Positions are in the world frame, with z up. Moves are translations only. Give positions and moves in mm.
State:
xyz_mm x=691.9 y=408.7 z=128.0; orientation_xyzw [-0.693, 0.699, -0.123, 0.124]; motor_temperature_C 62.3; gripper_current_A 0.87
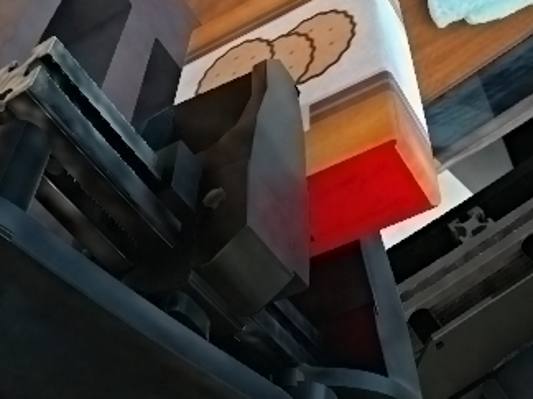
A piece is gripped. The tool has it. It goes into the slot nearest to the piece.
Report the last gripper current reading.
0.87 A

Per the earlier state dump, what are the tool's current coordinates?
x=691.9 y=408.7 z=128.0
